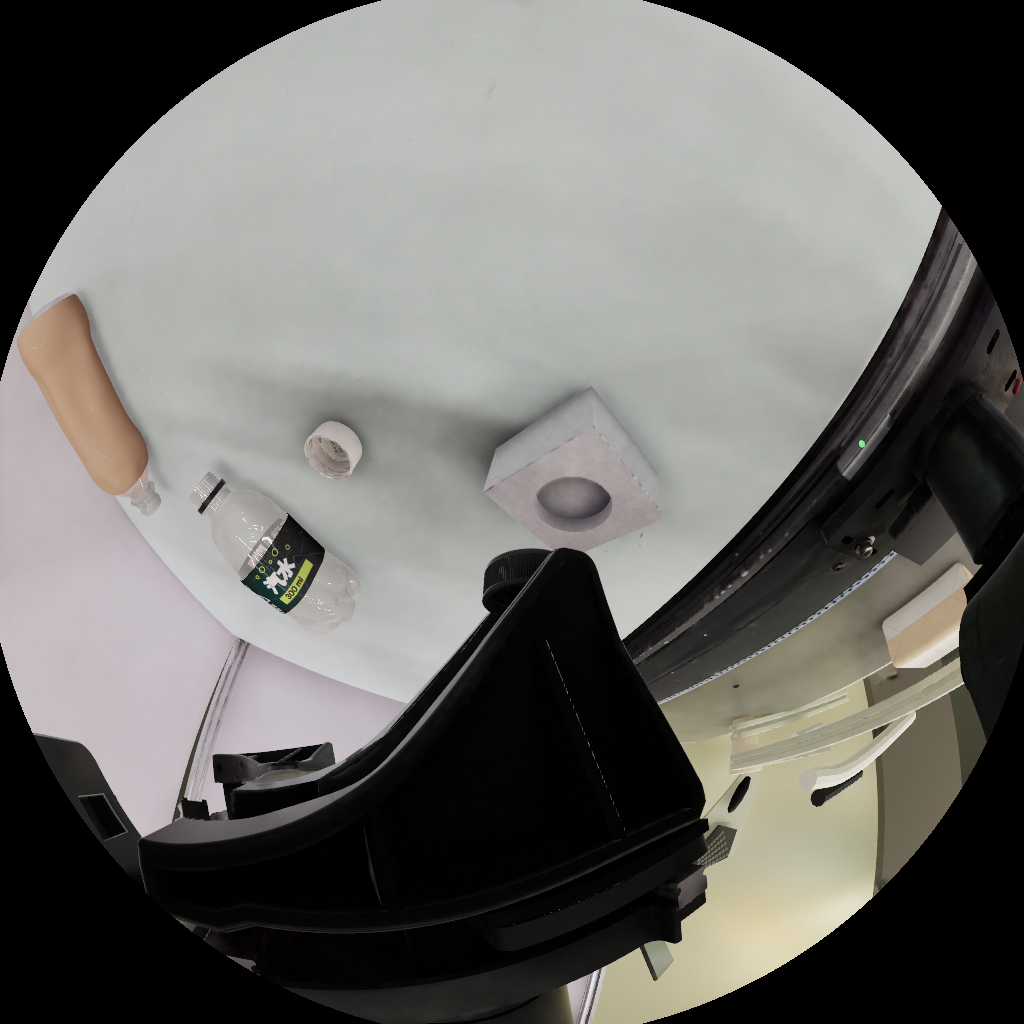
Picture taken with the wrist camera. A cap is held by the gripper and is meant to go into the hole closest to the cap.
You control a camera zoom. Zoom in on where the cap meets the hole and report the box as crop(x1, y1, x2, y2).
crop(430, 400, 680, 650)
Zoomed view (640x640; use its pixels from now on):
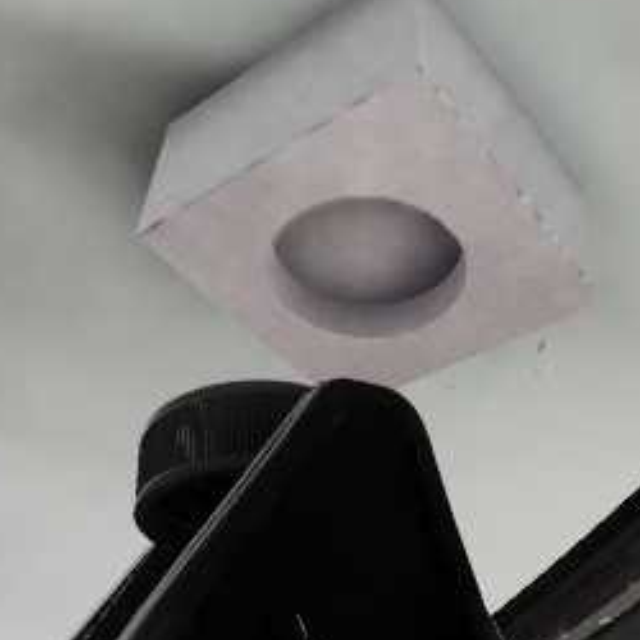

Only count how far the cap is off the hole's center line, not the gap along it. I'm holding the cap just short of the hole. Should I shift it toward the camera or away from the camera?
I should shift it away from the camera.

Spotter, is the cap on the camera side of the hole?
Yes

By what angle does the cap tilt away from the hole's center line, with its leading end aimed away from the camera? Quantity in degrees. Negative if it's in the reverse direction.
-6

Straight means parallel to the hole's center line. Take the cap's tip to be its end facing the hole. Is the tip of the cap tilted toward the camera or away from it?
toward

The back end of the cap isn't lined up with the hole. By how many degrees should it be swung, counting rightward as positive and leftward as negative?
-8°

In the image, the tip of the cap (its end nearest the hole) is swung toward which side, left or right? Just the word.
left
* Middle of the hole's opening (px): x=366, y=272
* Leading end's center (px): x=255, y=433
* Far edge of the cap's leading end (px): x=253, y=481
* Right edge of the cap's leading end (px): x=367, y=430
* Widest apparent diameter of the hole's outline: 200 px
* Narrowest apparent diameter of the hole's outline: 141 px
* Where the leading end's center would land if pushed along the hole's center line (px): x=284, y=233
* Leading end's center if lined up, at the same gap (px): x=353, y=471
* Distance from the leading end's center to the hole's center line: 15.1 mm
